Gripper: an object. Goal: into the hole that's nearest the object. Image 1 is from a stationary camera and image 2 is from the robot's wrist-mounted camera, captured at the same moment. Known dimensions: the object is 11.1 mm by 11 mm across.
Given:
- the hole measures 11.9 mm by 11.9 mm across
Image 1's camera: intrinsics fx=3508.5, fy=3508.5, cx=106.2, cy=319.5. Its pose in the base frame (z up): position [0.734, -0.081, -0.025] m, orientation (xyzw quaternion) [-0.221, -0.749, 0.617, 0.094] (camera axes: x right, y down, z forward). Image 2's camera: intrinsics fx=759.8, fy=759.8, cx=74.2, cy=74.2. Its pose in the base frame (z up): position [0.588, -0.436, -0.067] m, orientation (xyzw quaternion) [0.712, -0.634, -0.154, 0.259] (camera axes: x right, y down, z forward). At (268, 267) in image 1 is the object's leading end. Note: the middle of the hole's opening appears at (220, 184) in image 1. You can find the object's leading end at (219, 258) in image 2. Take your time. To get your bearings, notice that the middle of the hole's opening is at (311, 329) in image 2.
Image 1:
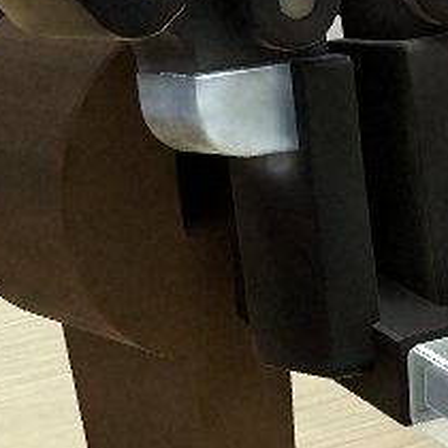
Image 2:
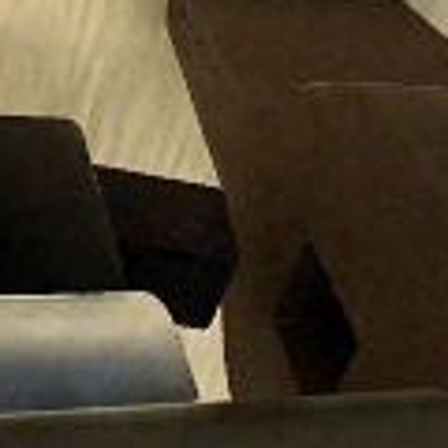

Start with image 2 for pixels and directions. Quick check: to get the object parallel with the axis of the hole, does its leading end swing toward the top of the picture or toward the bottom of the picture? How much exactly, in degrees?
Up, 8.5°
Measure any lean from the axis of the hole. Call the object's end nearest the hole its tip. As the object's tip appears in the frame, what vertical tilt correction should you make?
Tip tilted up
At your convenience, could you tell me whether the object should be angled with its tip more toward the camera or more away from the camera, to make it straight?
Away
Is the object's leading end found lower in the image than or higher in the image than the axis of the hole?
Higher
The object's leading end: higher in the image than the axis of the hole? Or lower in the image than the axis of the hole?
Higher
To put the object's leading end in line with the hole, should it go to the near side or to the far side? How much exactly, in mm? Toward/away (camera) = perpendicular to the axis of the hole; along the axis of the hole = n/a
Near side, 9 mm
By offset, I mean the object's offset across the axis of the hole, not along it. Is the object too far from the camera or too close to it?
Too far from the camera, by 9 mm.
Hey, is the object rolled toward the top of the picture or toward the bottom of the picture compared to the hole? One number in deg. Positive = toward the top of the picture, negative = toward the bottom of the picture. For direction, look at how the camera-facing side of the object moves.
1.0
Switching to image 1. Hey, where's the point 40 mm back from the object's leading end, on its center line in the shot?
(425, 364)
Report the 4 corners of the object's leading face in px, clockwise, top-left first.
(227, 235), (304, 217), (309, 298), (233, 317)
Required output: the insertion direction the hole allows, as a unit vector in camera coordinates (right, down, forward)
[-0.45, -0.14, 0.88]
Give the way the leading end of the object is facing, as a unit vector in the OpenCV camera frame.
[-0.42, -0.30, 0.86]
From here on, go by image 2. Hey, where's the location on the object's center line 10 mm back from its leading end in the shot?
(126, 242)
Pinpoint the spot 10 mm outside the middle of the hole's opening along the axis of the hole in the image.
(207, 329)
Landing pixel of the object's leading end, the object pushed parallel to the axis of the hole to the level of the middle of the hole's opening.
(265, 259)
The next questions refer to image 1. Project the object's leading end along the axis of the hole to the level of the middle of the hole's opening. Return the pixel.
(249, 262)
